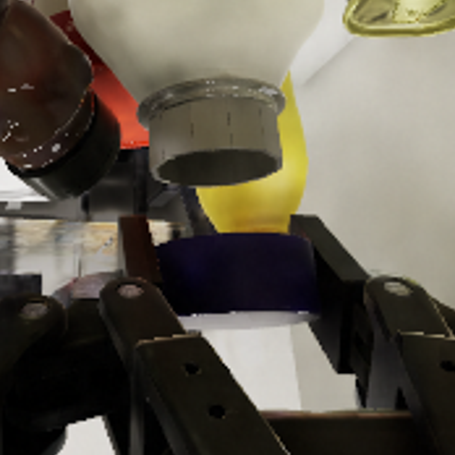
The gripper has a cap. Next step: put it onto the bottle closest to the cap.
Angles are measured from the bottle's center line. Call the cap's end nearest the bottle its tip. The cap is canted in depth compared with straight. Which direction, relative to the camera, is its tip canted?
Away from the camera
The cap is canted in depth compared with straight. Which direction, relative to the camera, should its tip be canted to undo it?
Toward the camera
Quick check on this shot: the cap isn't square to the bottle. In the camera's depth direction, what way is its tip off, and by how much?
Away from the camera, 2°
